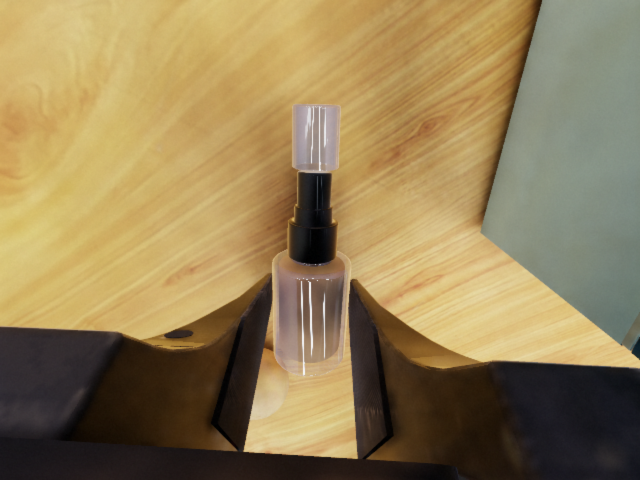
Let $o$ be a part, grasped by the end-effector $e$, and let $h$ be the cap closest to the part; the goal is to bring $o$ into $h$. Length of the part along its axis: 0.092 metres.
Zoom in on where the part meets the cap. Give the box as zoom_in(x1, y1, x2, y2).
zoom_in(250, 120, 430, 300)
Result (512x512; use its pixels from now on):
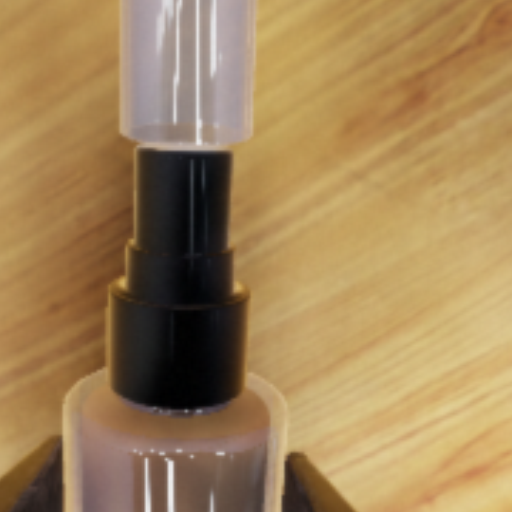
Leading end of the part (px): [184, 146]
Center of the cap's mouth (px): [186, 133]
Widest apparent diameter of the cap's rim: 118 px
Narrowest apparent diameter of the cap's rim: 22 px
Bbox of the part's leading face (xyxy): [134, 140, 234, 152]
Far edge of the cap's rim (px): [186, 123]
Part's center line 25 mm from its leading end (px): [179, 308]
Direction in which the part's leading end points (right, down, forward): [0.04, -0.94, -0.33]
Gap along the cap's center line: 1.4 mm
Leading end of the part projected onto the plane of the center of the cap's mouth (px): [184, 136]
